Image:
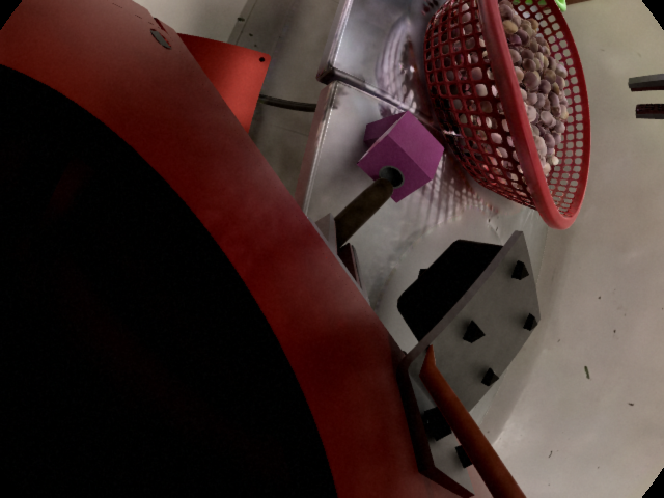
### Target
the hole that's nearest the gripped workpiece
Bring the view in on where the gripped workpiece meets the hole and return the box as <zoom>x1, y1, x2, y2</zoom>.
<zoom>320, 140, 430, 250</zoom>
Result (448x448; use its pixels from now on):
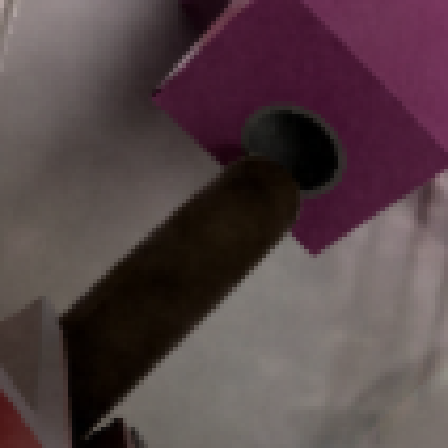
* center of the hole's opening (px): [292, 151]
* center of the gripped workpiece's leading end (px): [268, 188]
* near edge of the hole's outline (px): [312, 119]
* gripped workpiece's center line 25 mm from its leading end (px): [192, 261]
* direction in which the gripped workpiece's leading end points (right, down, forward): [0.62, -0.62, 0.48]
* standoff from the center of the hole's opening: 9.8 mm
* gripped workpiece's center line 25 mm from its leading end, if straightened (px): [216, 271]
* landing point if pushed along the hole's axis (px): [286, 159]
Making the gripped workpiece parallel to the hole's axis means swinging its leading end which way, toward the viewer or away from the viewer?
away
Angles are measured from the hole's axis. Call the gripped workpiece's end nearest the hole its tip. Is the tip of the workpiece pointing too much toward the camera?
Yes
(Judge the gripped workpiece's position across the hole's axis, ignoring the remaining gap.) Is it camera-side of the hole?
No.
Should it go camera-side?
Yes.
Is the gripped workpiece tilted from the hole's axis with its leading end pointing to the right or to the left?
right
